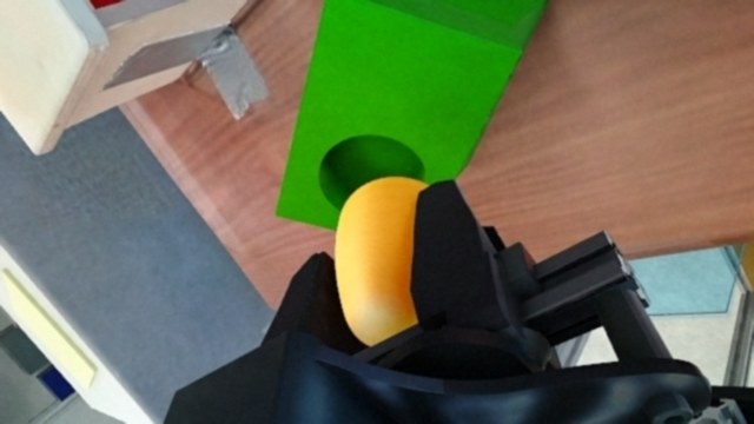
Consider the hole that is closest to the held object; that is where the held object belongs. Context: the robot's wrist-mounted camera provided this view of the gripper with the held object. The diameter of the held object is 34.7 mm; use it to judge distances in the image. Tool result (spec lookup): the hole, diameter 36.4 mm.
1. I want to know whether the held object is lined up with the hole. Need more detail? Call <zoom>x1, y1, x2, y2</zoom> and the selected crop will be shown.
<zoom>200, 10, 590, 400</zoom>
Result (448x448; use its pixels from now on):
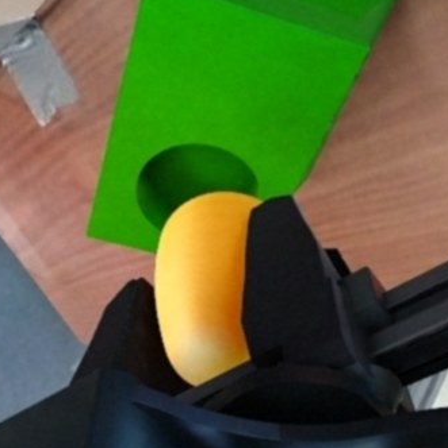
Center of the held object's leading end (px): (228, 252)
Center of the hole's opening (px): (197, 195)
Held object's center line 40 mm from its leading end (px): (210, 358)
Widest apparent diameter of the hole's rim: 124 px
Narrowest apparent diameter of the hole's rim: 98 px
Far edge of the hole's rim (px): (196, 241)
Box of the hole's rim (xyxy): [135, 144, 259, 241]
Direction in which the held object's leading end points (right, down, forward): [0.12, -0.48, 0.87]
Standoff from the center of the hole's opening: 27.6 mm
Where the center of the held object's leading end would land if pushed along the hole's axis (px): (229, 186)
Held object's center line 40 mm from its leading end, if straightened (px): (225, 389)
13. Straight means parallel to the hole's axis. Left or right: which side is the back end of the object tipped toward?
Left
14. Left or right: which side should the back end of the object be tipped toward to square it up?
Right
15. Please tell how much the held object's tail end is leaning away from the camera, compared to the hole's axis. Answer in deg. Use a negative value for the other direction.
-12
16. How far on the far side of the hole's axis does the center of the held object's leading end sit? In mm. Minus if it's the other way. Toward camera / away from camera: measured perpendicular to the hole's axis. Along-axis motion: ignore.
-4.0
